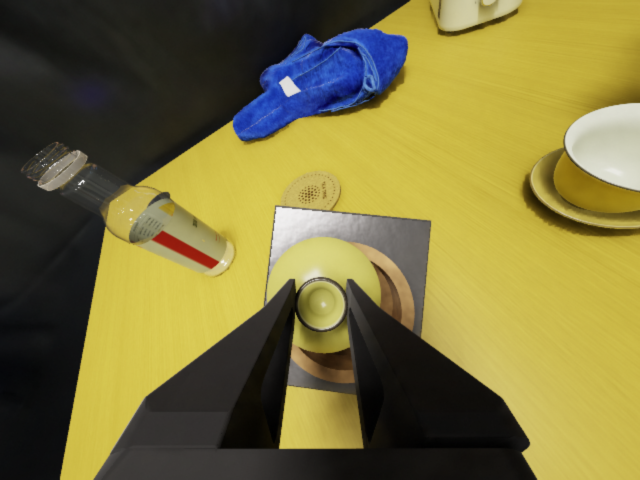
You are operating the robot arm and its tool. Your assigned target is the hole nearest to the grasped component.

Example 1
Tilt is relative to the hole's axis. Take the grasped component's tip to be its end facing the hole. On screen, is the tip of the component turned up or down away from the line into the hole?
down

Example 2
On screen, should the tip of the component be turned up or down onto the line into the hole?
up

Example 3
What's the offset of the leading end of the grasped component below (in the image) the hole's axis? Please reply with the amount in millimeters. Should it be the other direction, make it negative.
-12.2

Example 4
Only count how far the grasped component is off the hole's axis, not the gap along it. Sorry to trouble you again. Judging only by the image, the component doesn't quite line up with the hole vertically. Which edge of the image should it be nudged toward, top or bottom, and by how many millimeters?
Bottom, 12.2 mm

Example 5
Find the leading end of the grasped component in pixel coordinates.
(323, 293)

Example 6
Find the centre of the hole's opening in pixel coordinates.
(343, 311)

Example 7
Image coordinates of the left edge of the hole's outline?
(286, 310)

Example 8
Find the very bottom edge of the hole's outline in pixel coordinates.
(343, 370)

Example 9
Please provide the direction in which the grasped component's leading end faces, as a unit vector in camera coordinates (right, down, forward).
[0.05, 0.07, 1.00]

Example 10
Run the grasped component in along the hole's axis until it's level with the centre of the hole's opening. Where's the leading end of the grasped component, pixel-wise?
(323, 292)

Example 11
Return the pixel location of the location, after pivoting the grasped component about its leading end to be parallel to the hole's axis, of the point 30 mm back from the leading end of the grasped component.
(321, 305)
